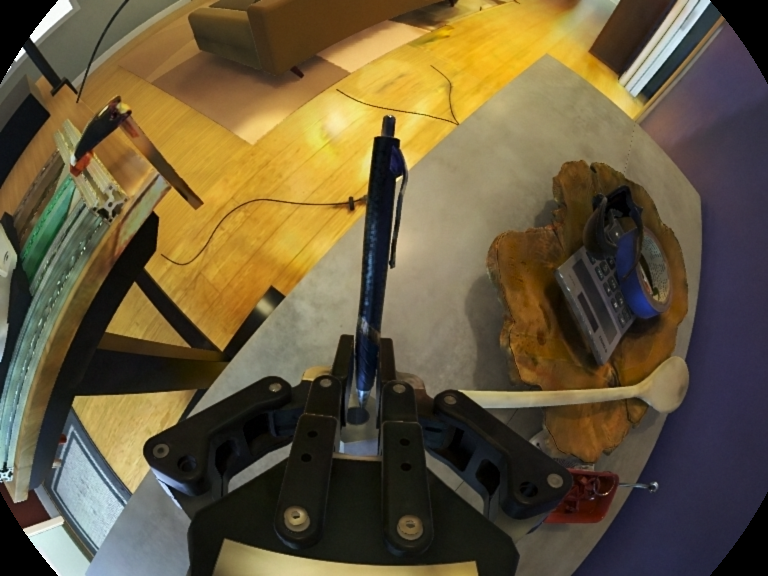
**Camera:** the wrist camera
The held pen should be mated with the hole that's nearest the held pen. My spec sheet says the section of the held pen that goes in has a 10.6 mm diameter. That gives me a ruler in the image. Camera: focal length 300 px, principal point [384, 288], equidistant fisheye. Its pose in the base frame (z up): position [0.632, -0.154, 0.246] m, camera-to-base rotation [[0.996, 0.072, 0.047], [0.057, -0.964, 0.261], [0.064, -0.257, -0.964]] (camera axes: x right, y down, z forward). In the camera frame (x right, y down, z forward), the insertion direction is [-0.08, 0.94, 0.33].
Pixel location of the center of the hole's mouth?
[355, 415]
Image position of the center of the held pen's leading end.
[362, 407]
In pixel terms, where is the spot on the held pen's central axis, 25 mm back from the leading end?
[365, 371]
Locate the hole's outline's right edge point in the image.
[368, 416]
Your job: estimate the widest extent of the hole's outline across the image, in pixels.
25
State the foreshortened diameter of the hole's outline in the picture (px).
17
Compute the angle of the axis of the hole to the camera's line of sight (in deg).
46
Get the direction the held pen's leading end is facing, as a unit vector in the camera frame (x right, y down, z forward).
[-0.10, 0.94, 0.32]
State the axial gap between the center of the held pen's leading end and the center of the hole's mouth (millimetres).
1.6
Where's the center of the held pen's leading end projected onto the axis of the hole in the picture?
[355, 413]
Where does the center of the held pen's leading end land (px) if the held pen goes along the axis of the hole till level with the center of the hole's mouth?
[362, 409]
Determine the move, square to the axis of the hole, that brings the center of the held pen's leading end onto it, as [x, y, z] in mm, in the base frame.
[-3.4, -3.1, 4.6]
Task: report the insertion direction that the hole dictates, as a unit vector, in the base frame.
[0.00, -0.82, -0.57]
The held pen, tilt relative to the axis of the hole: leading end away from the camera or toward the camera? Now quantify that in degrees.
0°
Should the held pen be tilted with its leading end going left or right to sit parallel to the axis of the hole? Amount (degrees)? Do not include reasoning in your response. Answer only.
1° right
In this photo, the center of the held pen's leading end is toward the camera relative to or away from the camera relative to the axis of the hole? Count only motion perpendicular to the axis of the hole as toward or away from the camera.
Away
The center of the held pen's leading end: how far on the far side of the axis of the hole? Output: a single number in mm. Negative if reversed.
+5.5
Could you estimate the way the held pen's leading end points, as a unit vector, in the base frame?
[-0.01, -0.83, -0.56]
